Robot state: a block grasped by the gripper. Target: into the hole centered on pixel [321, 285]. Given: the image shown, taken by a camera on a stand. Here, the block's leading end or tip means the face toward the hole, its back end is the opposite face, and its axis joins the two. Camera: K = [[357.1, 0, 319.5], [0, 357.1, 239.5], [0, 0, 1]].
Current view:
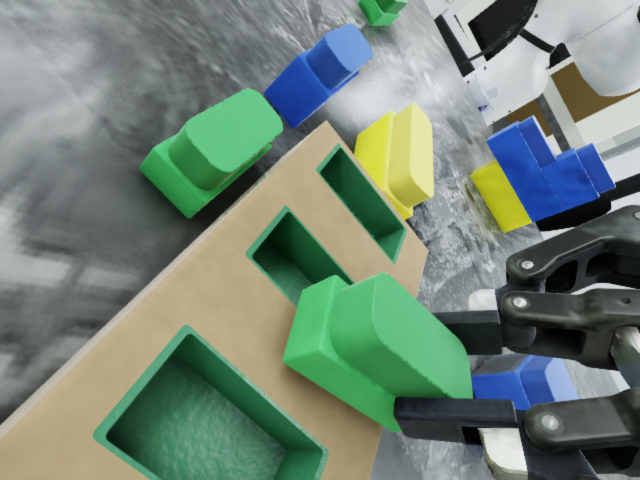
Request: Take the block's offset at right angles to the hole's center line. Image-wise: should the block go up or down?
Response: Up
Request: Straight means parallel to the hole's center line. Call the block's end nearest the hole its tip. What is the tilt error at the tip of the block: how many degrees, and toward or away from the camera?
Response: 4° toward the camera
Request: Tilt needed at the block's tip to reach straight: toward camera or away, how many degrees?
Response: Away, 4°
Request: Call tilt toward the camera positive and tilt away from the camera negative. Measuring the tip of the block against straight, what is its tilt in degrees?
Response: +4°
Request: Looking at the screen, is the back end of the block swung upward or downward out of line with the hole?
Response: upward
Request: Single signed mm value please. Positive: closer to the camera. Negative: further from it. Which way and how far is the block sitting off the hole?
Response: 1.0
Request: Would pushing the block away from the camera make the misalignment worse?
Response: No
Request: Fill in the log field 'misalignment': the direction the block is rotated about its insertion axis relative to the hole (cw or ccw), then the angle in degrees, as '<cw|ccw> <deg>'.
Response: ccw 11
